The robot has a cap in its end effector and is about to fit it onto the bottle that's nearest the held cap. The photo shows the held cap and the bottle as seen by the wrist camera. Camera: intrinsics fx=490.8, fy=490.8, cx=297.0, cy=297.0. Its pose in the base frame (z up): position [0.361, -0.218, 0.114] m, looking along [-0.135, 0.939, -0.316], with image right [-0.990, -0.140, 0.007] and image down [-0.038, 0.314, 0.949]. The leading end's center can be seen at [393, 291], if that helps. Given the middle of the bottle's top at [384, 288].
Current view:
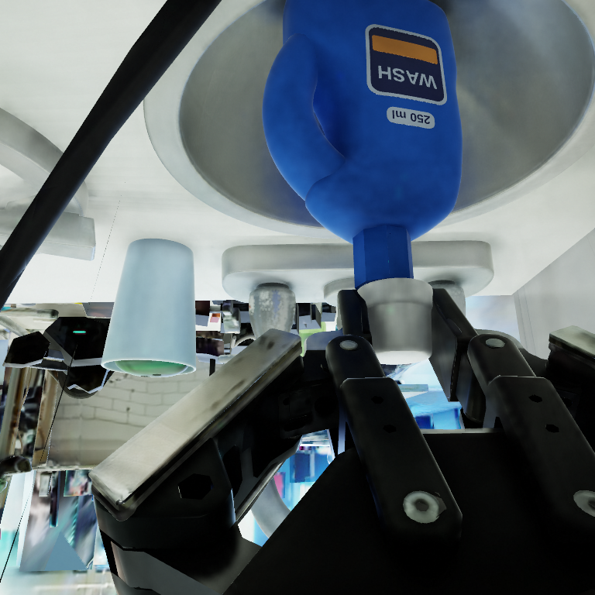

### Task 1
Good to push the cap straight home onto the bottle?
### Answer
Not yet. Shift the cap 3.0 mm to the left. Then push it straight on.
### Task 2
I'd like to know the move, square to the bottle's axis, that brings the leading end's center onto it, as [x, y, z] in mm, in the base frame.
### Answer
[2.9, 0.8, 0.0]
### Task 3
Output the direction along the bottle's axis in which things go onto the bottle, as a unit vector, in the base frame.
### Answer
[0.00, 0.00, -1.00]
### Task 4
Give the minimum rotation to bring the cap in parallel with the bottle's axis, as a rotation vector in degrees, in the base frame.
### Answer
[-2, -1, 0]
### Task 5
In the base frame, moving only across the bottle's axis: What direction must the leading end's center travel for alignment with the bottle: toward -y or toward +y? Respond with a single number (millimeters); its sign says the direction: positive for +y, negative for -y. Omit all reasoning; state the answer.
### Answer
+0.8
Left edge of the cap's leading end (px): [356, 294]
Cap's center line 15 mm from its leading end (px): [396, 334]
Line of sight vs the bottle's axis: 71 deg
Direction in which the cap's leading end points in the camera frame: [0.00, -0.94, 0.34]
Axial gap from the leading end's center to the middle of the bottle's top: 1.4 mm
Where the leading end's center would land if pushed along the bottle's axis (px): [393, 287]
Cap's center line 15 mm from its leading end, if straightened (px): [396, 334]
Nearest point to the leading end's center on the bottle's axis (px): [384, 292]
